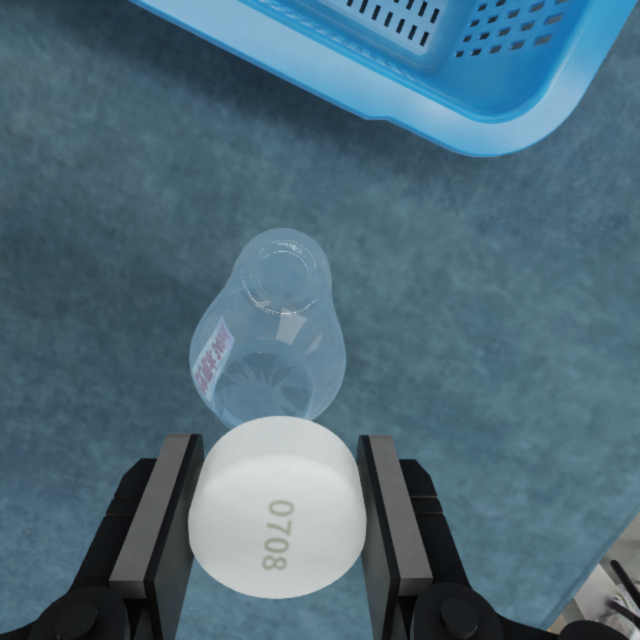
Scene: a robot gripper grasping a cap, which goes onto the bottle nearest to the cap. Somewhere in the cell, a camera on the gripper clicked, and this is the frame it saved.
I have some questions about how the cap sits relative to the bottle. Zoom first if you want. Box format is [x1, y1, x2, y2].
[190, 290, 480, 580]
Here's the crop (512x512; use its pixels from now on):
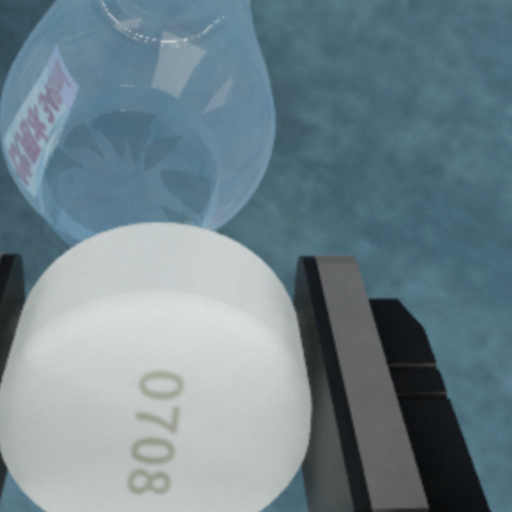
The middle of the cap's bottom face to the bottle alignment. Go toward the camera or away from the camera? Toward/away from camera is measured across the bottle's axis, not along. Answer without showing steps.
Away
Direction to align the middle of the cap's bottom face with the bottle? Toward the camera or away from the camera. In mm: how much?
Away, 6.5 mm
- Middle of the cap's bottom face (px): [160, 336]
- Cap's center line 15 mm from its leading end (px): [155, 424]
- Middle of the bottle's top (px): [124, 209]
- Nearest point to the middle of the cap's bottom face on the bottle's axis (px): [96, 371]
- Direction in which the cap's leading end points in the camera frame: [-0.04, -0.35, 0.94]
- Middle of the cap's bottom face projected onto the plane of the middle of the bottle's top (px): [171, 181]
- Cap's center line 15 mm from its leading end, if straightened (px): [153, 423]
